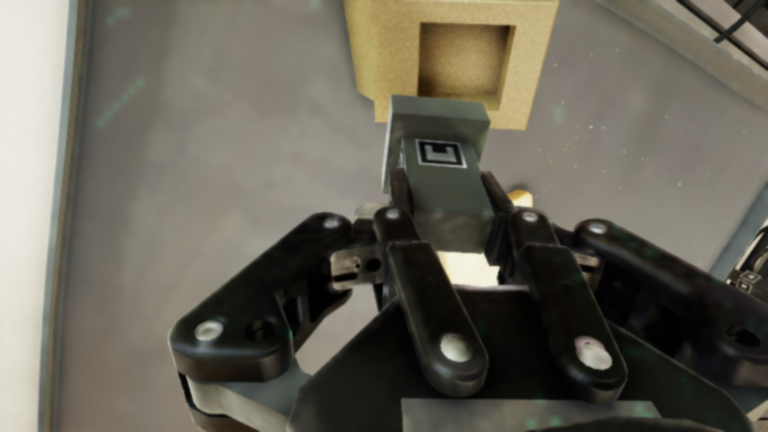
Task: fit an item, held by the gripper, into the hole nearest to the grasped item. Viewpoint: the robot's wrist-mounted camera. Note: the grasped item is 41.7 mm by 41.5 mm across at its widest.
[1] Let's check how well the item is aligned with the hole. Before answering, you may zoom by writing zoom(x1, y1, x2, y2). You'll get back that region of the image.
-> zoom(260, 0, 610, 350)
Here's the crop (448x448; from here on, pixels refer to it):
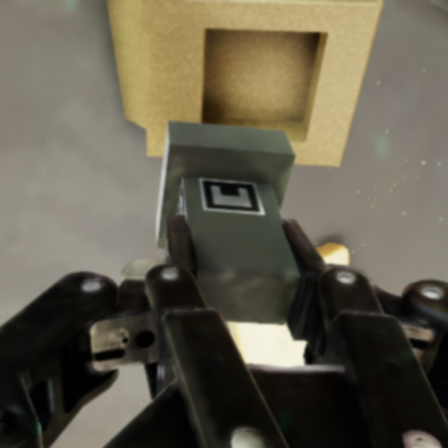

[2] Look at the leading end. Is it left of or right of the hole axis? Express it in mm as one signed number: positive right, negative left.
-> -14.7

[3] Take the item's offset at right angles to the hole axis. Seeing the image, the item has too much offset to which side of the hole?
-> The left

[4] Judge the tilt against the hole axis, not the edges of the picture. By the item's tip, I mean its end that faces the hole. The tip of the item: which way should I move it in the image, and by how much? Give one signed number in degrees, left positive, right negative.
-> -8°

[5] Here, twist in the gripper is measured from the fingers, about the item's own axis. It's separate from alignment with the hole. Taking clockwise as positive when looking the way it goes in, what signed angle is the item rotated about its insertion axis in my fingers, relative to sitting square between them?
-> 3°

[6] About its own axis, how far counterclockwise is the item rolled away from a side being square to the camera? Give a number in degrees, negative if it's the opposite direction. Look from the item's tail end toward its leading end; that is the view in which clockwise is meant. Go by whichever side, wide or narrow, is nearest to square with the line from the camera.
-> -20

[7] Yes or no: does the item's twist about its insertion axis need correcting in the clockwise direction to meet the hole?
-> No

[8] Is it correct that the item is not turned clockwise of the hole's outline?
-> No

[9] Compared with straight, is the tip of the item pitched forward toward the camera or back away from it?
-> The tip is pitched back away from the camera.

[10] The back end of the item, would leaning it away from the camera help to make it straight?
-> Yes

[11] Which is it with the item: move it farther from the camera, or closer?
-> Move it closer to the camera, 17.4 mm.
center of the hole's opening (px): (258, 89)
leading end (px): (216, 177)
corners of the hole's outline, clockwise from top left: (204, 28), (328, 32), (305, 142), (199, 137)
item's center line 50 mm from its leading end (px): (233, 260)
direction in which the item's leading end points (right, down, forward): [-0.02, -0.64, 0.77]
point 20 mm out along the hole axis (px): (258, 113)
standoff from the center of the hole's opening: 35.5 mm
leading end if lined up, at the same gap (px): (259, 135)
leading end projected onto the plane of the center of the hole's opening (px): (220, 129)
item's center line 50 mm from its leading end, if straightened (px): (209, 271)
